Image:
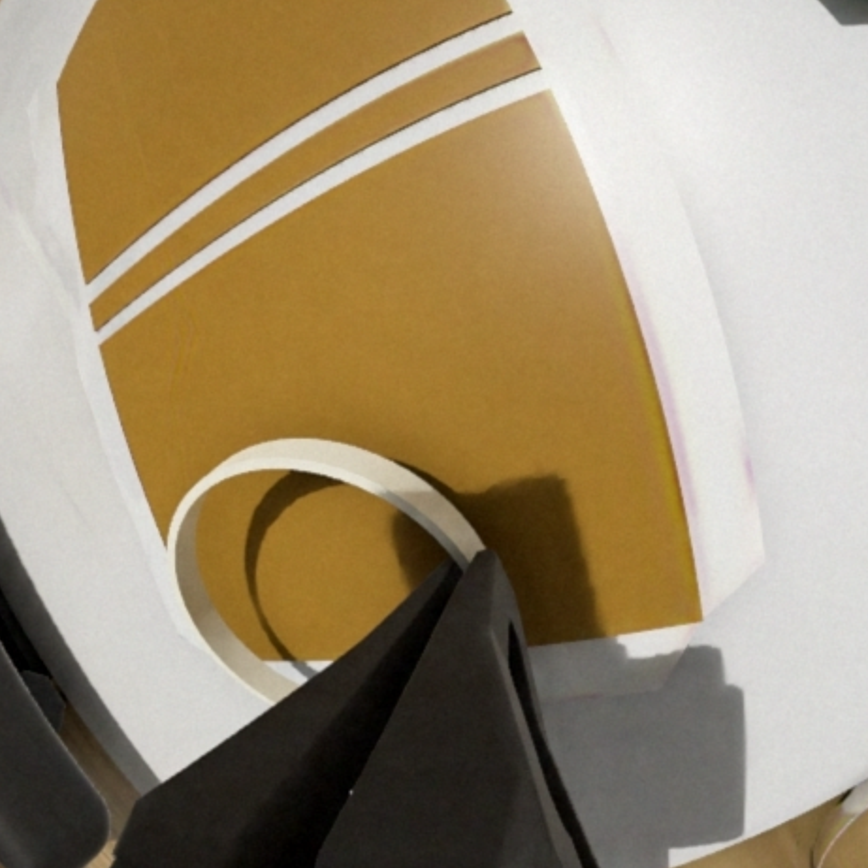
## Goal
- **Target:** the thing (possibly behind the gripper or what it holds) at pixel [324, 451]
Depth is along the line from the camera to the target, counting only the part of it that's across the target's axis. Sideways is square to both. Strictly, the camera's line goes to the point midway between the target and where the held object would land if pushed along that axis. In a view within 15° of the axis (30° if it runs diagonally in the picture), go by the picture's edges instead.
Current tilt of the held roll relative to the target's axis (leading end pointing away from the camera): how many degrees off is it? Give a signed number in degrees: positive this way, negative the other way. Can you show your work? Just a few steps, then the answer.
Leading end at [331, 597]
10 mm back along its center line: [315, 624]
If it were straight, that would be at [308, 617]
The difference has a component of 1.0 px towards the camera
At about 3.08 px/mm, that's 1.0 / 3.08 = 0.3 mm
Its back end leans asin(0.3 / 10) = 2° that way, so its leading end points away from the camera
So: 2
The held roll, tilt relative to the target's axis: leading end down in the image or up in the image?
Up
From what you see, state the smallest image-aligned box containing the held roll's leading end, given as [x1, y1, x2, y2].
[188, 438, 502, 710]
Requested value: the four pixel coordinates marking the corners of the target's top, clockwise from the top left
[94, 345], [551, 85], [706, 624], [214, 663]
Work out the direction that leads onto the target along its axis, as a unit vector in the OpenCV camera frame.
[0.39, -0.29, 0.87]
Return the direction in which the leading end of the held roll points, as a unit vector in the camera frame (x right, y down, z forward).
[0.24, -0.45, 0.86]
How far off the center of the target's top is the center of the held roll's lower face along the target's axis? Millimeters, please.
13.5 mm
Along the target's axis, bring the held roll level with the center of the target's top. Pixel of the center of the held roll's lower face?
[359, 573]
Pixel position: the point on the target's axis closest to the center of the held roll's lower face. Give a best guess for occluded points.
[292, 466]
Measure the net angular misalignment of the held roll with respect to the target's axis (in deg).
13
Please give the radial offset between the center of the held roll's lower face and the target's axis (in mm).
32.5
